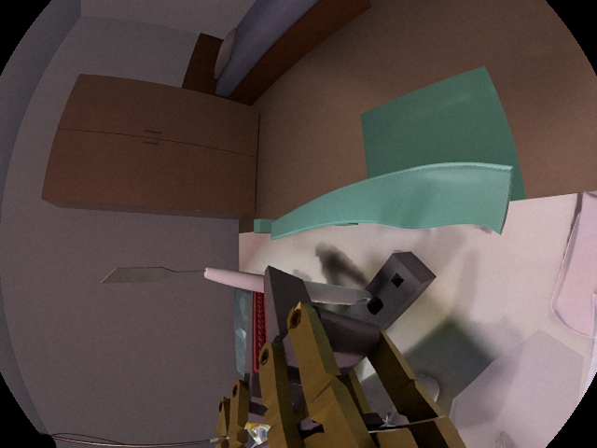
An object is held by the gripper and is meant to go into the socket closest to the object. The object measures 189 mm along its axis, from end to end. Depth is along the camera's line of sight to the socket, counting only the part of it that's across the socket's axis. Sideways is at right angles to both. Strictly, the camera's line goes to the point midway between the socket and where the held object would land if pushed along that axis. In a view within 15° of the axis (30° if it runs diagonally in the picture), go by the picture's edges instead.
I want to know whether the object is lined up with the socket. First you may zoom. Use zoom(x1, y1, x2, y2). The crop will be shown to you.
zoom(300, 250, 400, 350)
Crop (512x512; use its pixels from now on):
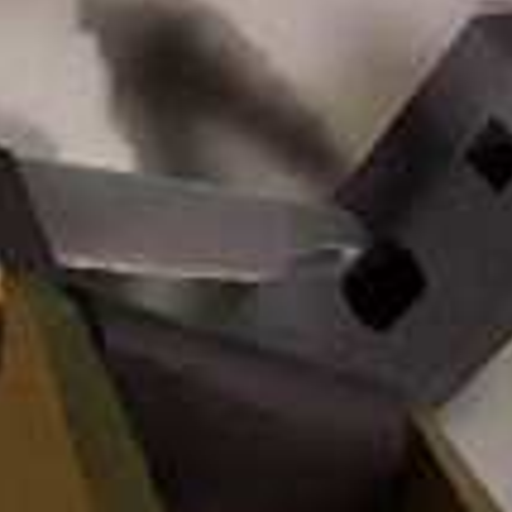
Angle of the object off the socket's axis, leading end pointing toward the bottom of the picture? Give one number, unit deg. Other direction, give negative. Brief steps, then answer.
Leading end at (350, 245)
50 mm back along its center line: (141, 224)
If it were straight, that would be at (141, 307)
The difference has a component of 78.8 px toward the top of the picture
At about 7.07 px/mm, that's 78.8 / 7.07 = 11.1 mm
Its back end leans asin(11.1 / 50) = 13° that way, so its leading end points toward the bottom of the picture
Answer: 13
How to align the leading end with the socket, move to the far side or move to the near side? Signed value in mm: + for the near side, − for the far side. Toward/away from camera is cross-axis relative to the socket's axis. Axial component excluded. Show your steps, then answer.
Leading end at (350, 245), socket at (382, 285)
Gap along the axis ≈ 3.7 mm
Pushed straight in, it lands at (362, 241)
Its miss has a component of 5.4 px to the far side
Scale that way ≈ 4.76 px/mm
Offset = 5.4 / 4.76 = 1.1 mm
Answer: 1.1
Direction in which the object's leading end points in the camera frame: [0.79, 0.28, 0.55]
